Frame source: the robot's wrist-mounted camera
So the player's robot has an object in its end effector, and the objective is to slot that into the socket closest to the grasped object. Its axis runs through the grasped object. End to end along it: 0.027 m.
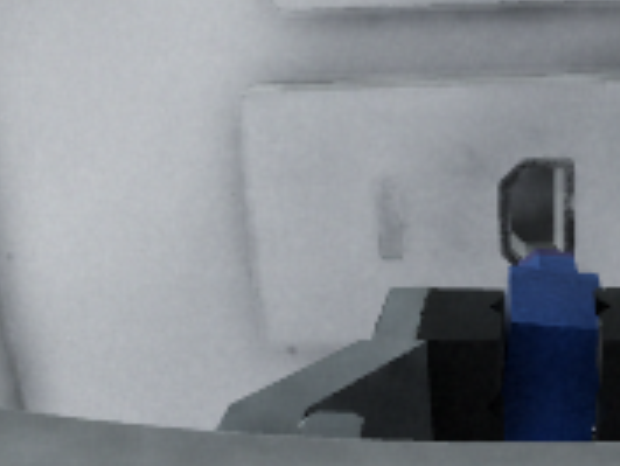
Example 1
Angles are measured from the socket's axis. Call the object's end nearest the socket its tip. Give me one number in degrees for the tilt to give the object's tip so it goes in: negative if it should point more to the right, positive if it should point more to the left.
+2°
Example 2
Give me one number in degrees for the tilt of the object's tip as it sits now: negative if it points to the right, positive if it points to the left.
-2°
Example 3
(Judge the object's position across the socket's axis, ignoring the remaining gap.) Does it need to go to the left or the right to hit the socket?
right
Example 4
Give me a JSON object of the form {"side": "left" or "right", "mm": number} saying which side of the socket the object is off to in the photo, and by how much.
{"side": "left", "mm": 4}
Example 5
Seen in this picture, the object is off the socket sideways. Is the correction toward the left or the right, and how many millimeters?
Toward the right, 4 mm
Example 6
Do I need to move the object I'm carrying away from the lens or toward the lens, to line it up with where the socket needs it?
I need to move it toward the lens.
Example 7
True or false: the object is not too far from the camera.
False
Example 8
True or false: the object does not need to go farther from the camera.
True
